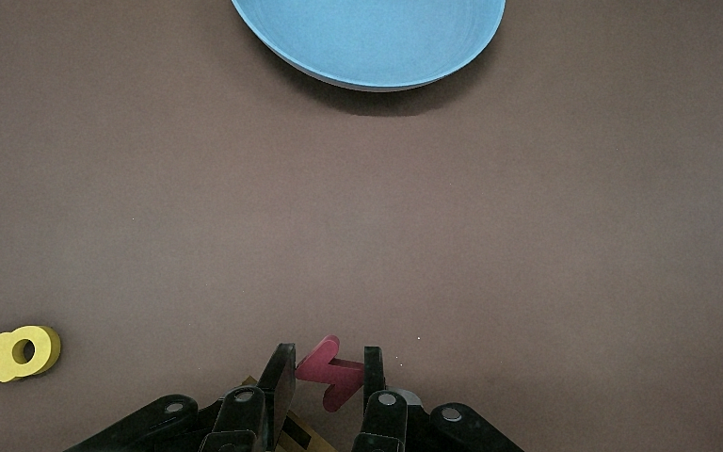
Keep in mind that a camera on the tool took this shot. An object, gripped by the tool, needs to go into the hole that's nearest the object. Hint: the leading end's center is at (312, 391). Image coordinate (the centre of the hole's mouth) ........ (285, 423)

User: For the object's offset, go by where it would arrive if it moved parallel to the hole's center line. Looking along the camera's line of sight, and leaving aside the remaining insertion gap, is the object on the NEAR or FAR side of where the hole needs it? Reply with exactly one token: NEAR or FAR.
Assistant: FAR

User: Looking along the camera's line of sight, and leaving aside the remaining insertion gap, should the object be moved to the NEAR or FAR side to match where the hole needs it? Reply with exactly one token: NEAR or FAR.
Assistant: NEAR

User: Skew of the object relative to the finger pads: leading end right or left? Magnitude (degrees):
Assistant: Left, 44°

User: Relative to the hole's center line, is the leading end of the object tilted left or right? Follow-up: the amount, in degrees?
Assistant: Left, 5°

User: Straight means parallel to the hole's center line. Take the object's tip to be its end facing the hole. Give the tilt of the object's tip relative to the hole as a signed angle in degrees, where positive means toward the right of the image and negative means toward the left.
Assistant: -5°

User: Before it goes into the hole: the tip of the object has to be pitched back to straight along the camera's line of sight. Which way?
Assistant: Away from the lens

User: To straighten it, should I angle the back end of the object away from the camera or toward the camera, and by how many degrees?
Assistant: Toward the camera, 5 degrees
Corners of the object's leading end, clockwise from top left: (295, 368), (332, 405), (330, 415), (291, 376)
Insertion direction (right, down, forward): [-0.63, 0.77, 0.07]
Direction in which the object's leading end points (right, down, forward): [-0.70, 0.71, 0.01]
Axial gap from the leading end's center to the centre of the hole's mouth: 13.7 mm
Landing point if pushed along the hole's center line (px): (292, 415)
